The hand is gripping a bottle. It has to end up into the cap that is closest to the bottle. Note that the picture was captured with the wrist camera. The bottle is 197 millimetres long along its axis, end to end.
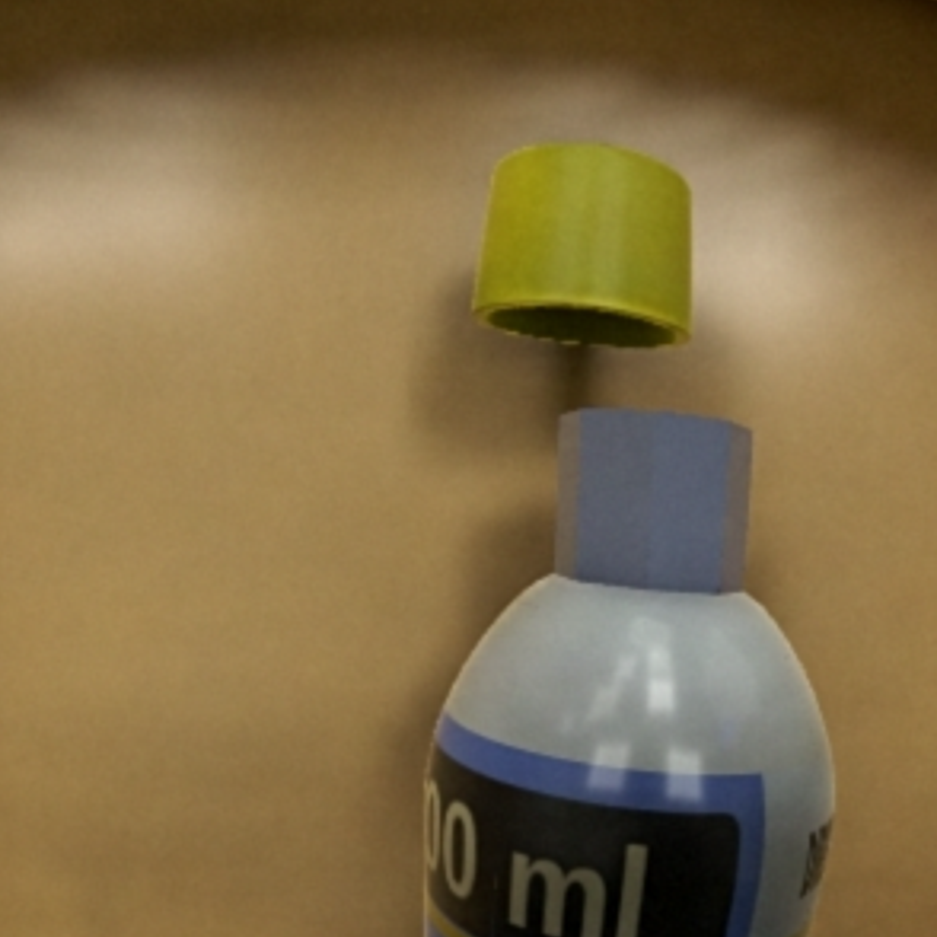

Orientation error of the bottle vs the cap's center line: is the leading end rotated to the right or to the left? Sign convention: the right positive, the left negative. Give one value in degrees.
-4

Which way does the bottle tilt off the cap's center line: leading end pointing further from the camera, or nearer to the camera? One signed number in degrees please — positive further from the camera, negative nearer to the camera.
1

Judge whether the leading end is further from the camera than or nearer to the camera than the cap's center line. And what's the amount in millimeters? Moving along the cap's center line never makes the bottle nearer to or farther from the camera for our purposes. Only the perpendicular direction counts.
Unclear from this view: somewhere between 12.0 mm nearer and 1.0 mm nearer. I'd look again from closer, or from another side.

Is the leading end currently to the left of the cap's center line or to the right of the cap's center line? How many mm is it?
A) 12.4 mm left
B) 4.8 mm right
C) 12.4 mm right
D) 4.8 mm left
C

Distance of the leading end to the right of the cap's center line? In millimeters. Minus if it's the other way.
12.4
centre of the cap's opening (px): [581, 327]
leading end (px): [656, 421]
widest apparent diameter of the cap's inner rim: 193 px
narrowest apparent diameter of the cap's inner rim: 34 px
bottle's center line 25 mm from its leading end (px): [647, 585]
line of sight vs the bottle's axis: 84 degrees
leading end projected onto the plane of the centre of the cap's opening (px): [664, 328]
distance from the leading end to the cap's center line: 14.6 mm
